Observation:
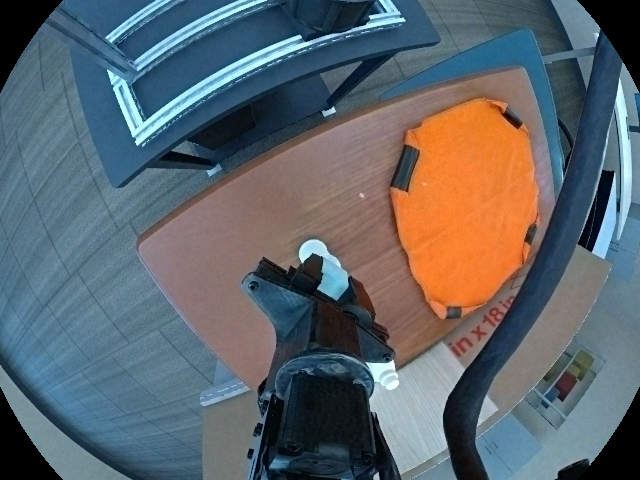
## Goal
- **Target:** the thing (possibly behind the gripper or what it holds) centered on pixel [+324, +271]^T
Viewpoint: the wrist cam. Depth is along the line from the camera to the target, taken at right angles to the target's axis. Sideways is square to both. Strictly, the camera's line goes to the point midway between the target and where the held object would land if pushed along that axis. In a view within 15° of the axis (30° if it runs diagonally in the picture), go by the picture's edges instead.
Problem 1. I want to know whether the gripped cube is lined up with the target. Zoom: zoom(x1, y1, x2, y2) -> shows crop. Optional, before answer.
zoom(280, 230, 380, 330)
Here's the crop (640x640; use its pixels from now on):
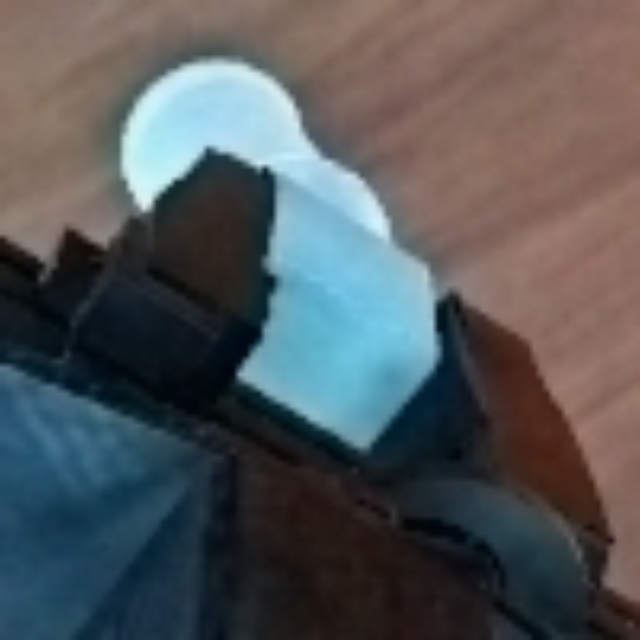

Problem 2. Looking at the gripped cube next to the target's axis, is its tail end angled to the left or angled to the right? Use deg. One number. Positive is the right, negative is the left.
-15

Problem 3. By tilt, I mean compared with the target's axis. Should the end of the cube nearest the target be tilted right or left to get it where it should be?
left

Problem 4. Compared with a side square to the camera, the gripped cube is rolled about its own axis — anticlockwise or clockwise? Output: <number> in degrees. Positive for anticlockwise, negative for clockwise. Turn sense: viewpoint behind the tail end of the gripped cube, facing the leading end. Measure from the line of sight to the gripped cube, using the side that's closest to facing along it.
-31

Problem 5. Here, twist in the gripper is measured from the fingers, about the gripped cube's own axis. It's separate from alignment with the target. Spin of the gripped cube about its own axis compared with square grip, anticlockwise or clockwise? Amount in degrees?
Clockwise, 1°
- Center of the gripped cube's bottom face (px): (296, 288)
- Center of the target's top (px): (284, 267)
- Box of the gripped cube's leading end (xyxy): [160, 160, 435, 406]
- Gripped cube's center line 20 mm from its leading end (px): (290, 366)
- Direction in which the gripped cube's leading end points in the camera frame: [0.06, -0.31, 0.95]
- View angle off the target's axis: 27°
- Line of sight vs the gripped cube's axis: 27°
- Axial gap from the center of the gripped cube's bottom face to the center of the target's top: 6.4 mm
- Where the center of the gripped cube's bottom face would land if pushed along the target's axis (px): (284, 268)
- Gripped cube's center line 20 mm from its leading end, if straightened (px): (338, 358)
